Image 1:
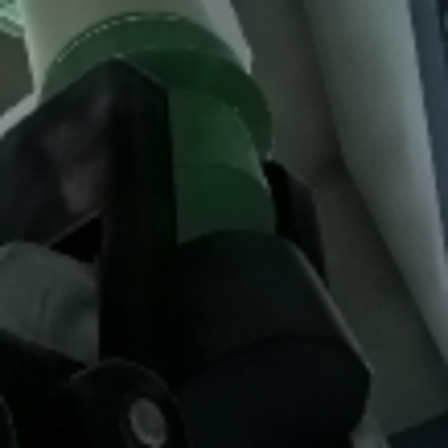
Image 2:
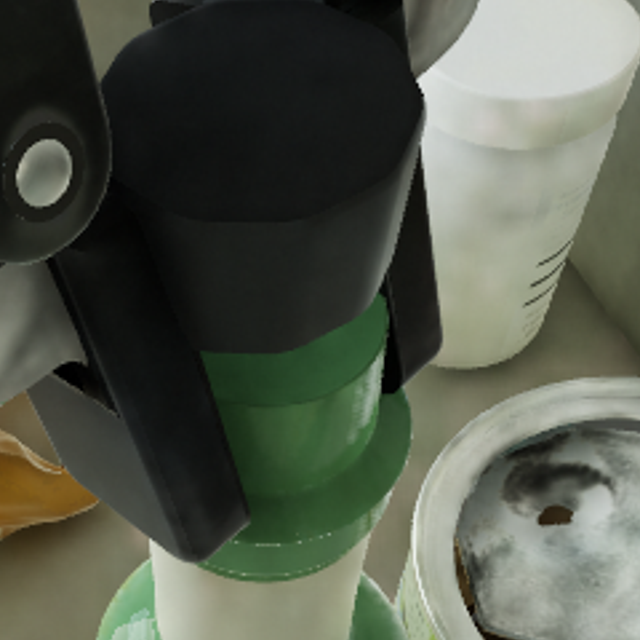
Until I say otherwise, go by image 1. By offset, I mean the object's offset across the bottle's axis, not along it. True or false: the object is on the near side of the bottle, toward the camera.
False
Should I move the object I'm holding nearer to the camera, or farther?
I should move it nearer.
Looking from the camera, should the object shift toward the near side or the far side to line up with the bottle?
Near side
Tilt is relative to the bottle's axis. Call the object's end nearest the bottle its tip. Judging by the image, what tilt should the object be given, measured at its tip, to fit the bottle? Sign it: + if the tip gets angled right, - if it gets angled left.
4°
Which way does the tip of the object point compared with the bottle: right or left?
Left
